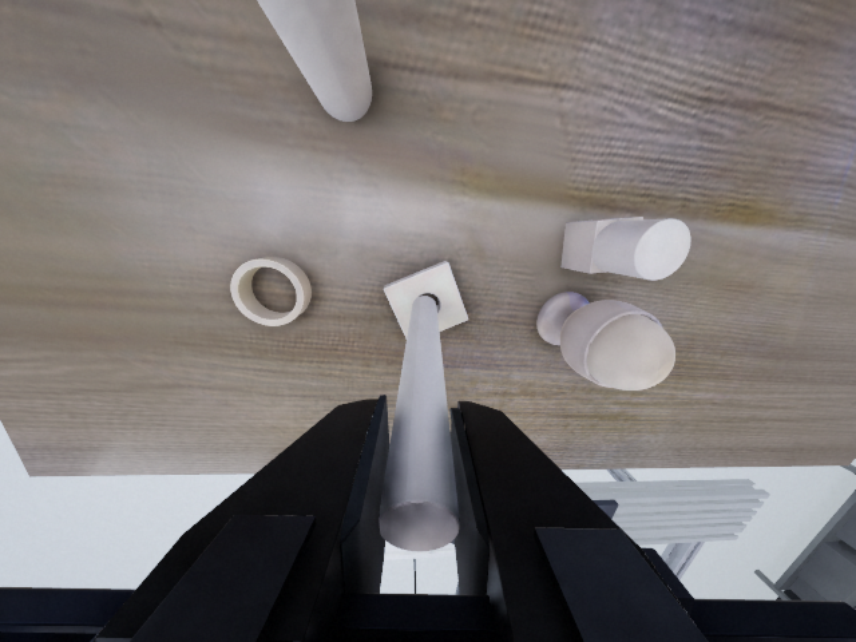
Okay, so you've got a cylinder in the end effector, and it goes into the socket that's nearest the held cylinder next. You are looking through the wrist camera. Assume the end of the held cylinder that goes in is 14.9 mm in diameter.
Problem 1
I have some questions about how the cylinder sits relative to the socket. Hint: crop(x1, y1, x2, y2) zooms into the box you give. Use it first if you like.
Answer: crop(350, 230, 490, 370)
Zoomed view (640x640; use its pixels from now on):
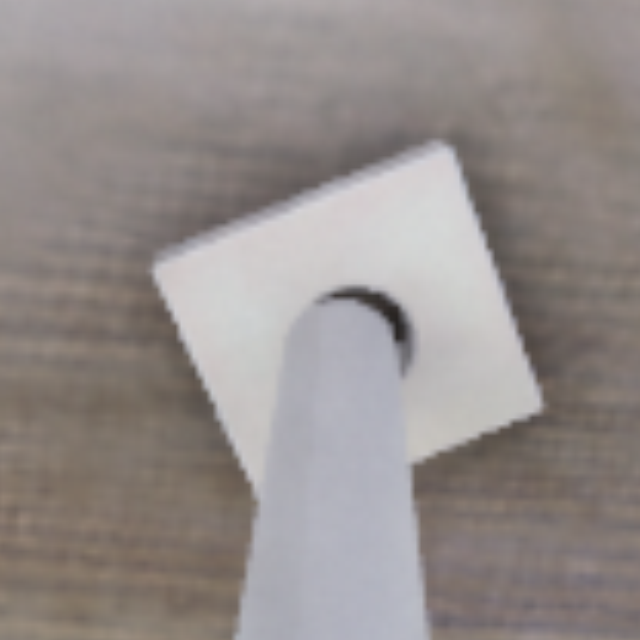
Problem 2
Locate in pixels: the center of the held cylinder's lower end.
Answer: (340, 352)
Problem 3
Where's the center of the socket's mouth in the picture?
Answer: (355, 345)
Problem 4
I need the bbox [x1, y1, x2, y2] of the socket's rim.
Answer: [296, 287, 413, 401]
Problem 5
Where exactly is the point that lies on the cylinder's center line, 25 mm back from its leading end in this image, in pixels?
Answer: (335, 429)
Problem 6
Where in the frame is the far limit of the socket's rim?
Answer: (374, 398)
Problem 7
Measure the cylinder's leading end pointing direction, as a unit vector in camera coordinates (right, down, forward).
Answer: [0.01, -0.39, 0.92]
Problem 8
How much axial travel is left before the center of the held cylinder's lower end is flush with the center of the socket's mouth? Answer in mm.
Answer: Unclear from this far: about 12 to 30 mm. A closer look would help.
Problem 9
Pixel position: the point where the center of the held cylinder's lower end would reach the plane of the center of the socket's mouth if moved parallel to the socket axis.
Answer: (329, 320)
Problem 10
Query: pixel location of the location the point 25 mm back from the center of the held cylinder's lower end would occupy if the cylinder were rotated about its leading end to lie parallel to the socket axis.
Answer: (361, 414)
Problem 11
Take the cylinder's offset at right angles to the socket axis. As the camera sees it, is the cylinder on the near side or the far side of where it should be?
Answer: the near side
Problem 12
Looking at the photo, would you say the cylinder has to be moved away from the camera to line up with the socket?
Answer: Yes
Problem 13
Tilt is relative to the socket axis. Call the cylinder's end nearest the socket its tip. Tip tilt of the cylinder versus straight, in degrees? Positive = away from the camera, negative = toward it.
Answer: -2°
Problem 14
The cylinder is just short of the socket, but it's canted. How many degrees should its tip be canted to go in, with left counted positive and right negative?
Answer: +7°
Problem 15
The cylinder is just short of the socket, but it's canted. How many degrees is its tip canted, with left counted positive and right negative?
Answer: -7°
